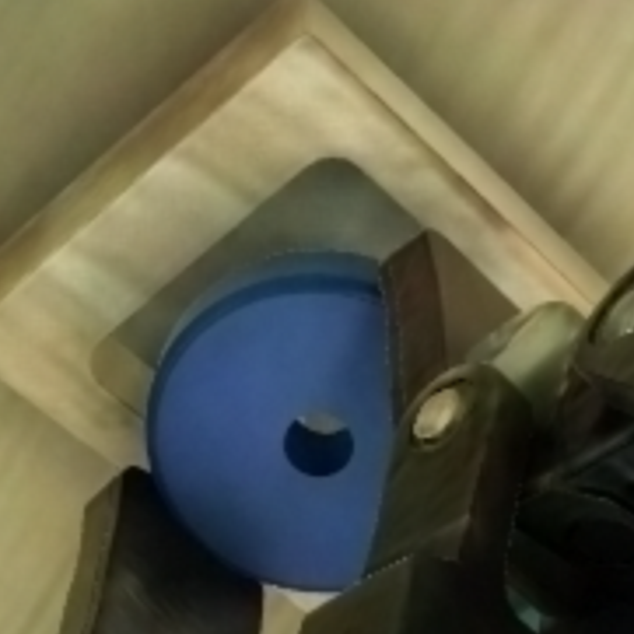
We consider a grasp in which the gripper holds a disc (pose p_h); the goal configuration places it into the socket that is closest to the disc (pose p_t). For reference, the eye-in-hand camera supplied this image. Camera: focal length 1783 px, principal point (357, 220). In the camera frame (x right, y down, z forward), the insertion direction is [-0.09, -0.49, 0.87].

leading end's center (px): (325, 402)
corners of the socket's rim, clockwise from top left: (73, 364), (334, 142), (562, 357), (310, 551)
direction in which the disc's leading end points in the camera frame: [0.06, -0.34, 0.94]
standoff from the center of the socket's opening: 6.0 mm
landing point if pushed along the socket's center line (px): (321, 372)
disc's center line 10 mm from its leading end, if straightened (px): (332, 457)
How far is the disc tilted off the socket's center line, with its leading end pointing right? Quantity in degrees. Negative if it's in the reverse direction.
7
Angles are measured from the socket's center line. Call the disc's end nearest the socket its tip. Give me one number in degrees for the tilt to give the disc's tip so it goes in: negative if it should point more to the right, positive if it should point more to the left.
+7°
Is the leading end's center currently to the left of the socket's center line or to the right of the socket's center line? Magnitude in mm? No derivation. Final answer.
0.2 mm left
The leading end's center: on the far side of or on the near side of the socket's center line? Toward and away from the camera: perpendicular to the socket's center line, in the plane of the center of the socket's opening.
far side
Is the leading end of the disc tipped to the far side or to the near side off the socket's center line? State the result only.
far side
